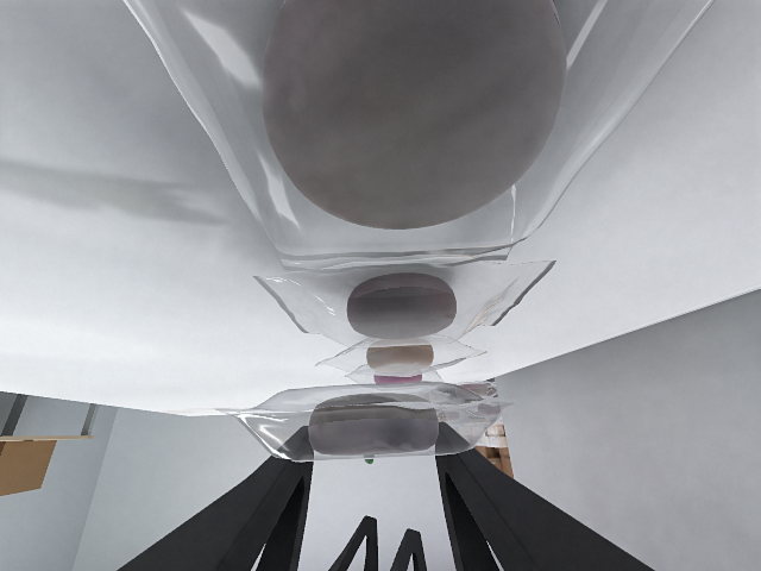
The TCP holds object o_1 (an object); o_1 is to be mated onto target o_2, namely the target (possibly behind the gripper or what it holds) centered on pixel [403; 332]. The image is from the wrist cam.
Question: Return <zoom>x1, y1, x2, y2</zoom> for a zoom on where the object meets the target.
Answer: <zoom>120, 151, 540, 571</zoom>
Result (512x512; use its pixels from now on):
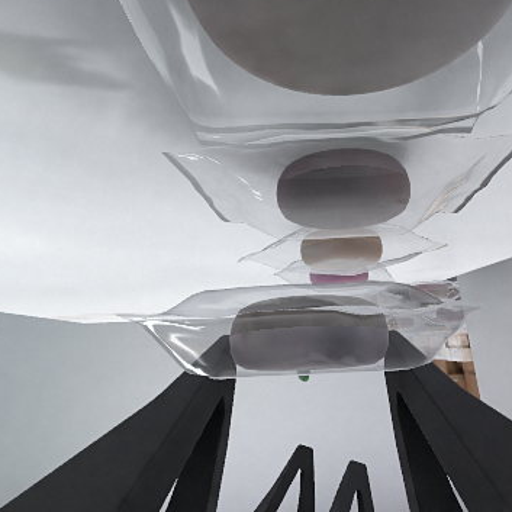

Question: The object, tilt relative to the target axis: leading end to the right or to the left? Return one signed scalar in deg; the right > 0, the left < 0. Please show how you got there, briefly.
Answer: Leading end at x=308, y=299
10 mm back along its center line: x=309, y=338
If it were straight, that would be at x=309, y=338
The difference has a component of 0.0 px to the left
At about 3.74 px/mm, that's 0.0 / 3.74 = 0.0 mm
Its back end leans asin(0.0 / 10) = 0° that way
=> 0

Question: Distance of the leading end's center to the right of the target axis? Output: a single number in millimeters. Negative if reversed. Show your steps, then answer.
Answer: Leading end at x=308, y=299, target at x=345, y=221
Gap along the axis ≈ 22.0 mm
Pushed straight on, it lands at x=305, y=222
Its miss has a component of 39.8 px to the left
Scale that way ≈ 3.3 px/mm
Offset = 39.8 / 3.3 = 12.1 mm
=> -12.1

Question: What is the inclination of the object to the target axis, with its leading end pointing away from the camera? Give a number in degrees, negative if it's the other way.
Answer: 4

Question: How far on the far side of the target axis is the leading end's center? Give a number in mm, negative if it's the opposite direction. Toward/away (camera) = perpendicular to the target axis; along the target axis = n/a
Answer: -0.5

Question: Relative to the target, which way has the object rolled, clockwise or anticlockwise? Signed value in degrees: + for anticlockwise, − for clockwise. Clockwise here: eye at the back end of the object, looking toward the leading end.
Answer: -1
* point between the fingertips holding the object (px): x=310, y=350
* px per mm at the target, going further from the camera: 0.9
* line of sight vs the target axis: 74 degrees
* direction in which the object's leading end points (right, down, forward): [-0.04, -0.87, 0.48]
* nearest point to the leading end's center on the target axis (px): x=351, y=297
